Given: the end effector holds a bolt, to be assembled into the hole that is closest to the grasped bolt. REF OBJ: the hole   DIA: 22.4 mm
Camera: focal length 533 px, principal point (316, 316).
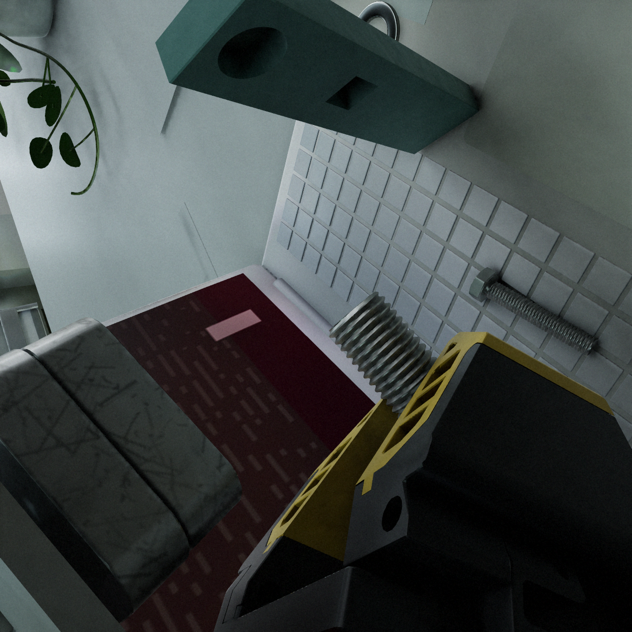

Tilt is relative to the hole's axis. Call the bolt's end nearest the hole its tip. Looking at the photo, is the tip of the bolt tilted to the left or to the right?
To the left.
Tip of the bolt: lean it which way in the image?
Right
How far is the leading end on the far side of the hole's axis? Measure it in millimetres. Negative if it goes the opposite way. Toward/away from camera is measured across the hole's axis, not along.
-0.4
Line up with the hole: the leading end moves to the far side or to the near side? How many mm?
0.4 mm to the far side
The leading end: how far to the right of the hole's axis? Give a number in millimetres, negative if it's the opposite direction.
0.5
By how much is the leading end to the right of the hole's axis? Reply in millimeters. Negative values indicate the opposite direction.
0.5
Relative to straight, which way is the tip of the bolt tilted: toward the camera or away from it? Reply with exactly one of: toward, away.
toward
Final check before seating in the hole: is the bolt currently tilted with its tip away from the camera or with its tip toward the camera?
It is tilted with its tip 6.7° toward the camera.
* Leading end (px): (351, 311)
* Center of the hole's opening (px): (252, 54)
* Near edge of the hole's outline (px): (244, 30)
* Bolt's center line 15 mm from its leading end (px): (385, 351)
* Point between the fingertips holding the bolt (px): (438, 373)
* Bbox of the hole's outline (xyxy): [217, 26, 287, 78]
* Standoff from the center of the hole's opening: 85.4 mm
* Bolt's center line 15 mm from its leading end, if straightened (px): (369, 360)
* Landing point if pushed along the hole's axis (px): (254, 53)
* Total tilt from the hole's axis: 20.7°
